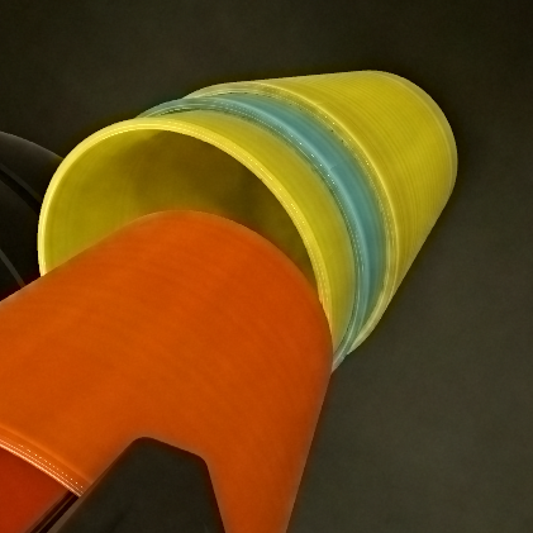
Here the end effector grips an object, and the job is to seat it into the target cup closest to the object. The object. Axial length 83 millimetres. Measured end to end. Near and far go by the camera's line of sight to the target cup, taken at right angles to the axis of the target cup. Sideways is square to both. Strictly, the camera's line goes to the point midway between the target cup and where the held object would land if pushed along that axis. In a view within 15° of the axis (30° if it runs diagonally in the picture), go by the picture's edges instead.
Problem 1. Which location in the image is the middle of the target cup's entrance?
(172, 287)

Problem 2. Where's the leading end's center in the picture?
(210, 323)

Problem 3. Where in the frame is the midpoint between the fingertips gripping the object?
(147, 460)

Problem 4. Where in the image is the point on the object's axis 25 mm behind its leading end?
(157, 392)

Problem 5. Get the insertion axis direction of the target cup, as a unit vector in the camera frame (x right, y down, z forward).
[0.52, -0.32, 0.79]

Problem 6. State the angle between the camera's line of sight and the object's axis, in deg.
41.8

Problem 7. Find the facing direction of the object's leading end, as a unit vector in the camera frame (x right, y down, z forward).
[0.42, -0.47, 0.78]

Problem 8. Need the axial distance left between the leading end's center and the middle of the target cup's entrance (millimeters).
11.5

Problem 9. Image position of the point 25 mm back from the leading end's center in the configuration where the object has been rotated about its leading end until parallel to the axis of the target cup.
(143, 372)

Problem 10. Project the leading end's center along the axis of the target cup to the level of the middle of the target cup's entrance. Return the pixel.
(237, 303)

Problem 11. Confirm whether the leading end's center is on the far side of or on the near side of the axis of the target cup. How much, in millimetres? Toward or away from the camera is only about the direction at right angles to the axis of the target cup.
12.7 mm to the near side

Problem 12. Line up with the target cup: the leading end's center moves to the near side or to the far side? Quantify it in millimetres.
12.7 mm to the far side

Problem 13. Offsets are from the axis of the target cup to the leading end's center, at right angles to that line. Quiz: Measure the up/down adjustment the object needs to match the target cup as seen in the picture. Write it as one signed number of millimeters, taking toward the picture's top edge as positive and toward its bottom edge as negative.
+11.2 mm

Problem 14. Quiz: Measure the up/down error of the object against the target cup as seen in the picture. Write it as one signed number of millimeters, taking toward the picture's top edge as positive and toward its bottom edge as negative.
-11.2 mm

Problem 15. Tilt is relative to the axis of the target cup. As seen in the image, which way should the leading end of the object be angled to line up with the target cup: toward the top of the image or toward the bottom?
bottom

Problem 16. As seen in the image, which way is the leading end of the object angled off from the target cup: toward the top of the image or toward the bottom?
top
